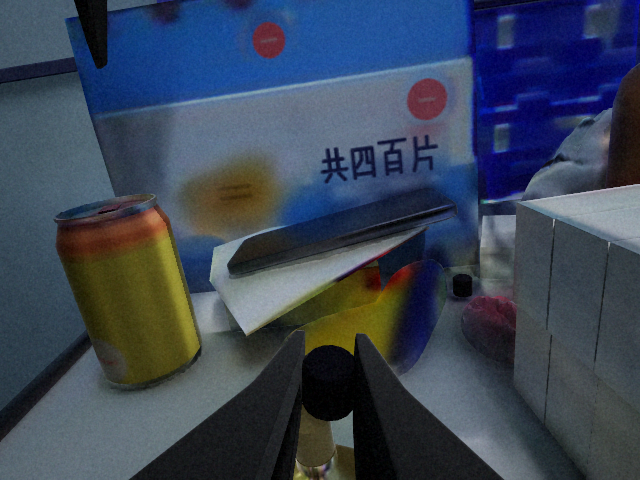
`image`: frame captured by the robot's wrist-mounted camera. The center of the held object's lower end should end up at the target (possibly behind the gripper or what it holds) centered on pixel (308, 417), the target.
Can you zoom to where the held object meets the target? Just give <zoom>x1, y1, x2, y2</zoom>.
<zoom>250, 290, 400, 440</zoom>
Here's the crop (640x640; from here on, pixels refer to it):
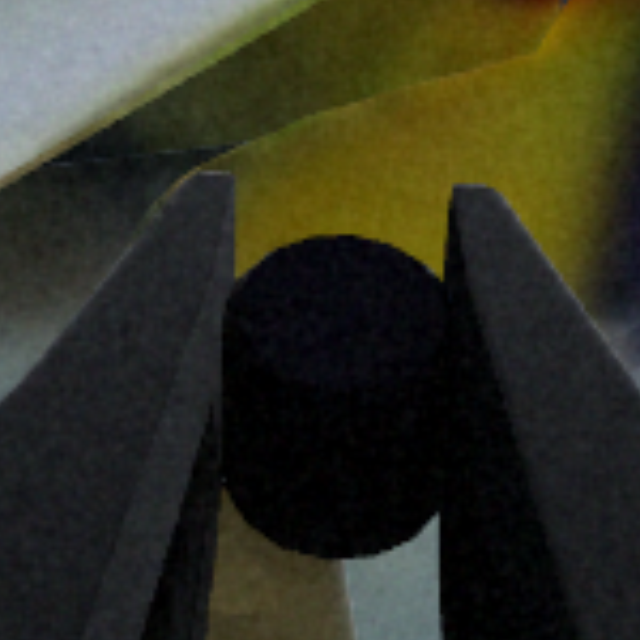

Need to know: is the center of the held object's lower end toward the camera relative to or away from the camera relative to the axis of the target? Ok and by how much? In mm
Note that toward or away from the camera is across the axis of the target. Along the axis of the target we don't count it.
2 mm away

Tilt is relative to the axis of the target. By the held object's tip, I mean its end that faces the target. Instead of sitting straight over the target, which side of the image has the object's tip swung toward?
Left

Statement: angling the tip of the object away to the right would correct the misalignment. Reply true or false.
true

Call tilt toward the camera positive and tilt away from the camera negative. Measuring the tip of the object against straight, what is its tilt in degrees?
-9°

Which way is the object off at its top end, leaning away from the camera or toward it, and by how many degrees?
Toward the camera, 9°

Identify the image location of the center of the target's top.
(251,542)

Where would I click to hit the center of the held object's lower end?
(335,467)

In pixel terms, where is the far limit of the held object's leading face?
(320,379)

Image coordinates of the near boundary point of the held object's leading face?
(353,566)

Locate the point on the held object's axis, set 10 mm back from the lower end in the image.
(340,354)

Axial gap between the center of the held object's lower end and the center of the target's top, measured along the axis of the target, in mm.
3 mm

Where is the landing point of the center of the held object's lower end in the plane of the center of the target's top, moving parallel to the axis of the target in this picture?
(340,498)

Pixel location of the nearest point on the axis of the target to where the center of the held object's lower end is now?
(245,511)
